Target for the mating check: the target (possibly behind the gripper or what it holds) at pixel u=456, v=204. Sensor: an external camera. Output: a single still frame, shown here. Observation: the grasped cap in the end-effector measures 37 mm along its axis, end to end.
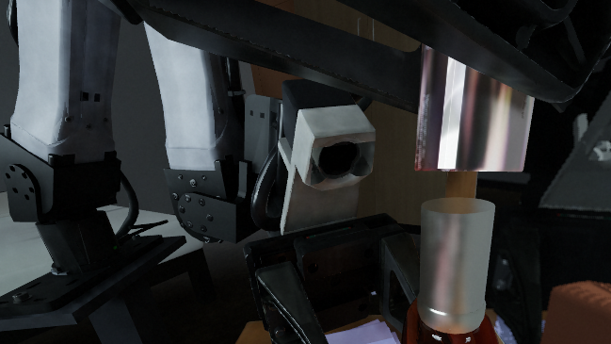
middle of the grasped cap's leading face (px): [465, 171]
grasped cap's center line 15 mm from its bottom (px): [473, 97]

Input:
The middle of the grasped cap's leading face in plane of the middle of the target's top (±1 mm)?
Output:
no
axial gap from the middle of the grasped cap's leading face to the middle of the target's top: 9.1 mm
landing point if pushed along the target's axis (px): [462, 210]

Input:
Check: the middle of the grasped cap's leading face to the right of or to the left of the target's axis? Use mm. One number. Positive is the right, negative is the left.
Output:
1.5

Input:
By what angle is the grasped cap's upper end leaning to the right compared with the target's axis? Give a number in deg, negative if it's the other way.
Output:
2

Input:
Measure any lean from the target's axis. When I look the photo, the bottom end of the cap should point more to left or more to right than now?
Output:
right

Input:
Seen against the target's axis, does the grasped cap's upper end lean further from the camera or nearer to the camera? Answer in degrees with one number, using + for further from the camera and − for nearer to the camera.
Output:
8

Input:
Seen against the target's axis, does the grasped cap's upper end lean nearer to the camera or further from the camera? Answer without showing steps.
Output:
further

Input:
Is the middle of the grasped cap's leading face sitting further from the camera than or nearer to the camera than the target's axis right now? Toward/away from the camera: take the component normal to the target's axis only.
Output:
nearer

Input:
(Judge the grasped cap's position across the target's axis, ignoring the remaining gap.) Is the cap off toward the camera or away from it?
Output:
toward
